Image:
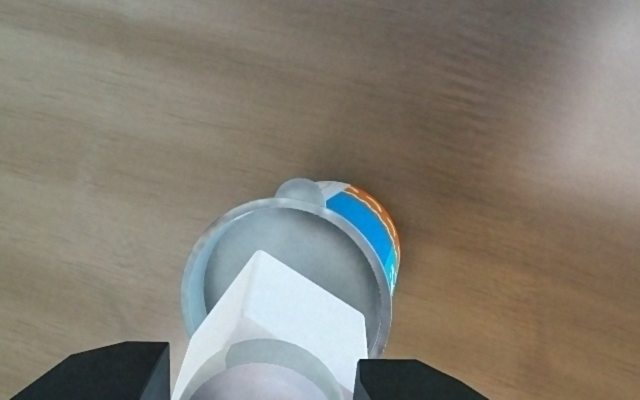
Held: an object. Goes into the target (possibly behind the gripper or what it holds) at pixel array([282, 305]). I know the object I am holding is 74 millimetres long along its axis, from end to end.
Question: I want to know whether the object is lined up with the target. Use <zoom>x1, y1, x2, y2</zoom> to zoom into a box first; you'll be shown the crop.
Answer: <zoom>100, 50, 450, 400</zoom>
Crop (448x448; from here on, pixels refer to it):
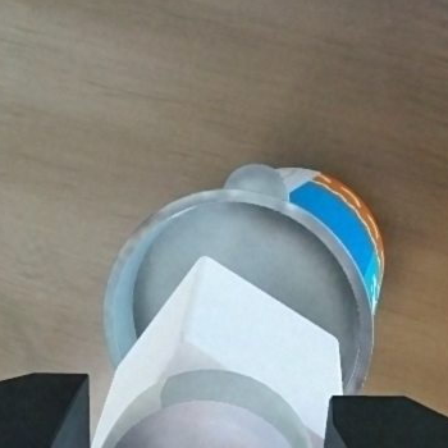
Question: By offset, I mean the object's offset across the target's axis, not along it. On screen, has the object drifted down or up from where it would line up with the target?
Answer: Down
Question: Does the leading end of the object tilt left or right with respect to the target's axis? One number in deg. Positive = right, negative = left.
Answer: -11.7
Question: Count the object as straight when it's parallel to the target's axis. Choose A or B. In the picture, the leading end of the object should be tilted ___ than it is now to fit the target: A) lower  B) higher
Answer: B
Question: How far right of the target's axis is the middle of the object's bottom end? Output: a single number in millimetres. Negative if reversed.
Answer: +4
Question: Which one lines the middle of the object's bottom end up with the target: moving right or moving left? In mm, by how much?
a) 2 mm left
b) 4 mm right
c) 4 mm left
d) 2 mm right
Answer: c
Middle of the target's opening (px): (233, 327)
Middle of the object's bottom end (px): (230, 357)
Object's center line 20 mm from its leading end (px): (224, 384)
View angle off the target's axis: 22.5 deg
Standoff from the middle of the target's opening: 17 mm
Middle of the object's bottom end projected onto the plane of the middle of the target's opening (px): (249, 333)
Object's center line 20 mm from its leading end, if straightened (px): (202, 393)
